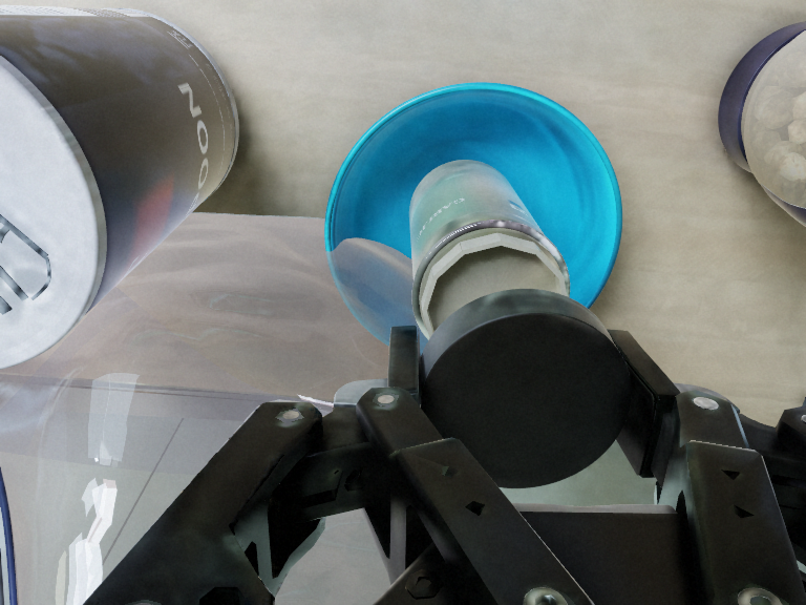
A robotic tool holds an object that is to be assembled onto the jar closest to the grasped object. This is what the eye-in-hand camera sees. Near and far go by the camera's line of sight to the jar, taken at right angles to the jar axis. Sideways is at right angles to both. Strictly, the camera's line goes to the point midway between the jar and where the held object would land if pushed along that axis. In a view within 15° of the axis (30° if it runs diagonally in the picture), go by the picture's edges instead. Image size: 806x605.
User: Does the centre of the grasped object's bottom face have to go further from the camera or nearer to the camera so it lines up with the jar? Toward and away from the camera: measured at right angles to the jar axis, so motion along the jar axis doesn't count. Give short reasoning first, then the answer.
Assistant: Leading end at (516, 378), jar at (495, 310)
Gap along the axis ≈ 33.9 mm
Pushed straight on, it lands at (496, 318)
Its miss has a component of 7.5 px further from the camera
Scale that way ≈ 2.96 px/mm
Offset = 7.5 / 2.96 = 2.5 mm
So: Nearer
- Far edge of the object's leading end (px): (541, 453)
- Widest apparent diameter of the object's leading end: 201 px
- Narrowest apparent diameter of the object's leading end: 167 px
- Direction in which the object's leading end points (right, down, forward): [-0.01, -0.43, 0.90]
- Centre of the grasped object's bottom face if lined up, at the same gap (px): (516, 369)
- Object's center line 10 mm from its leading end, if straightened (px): (523, 401)
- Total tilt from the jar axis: 0 degrees
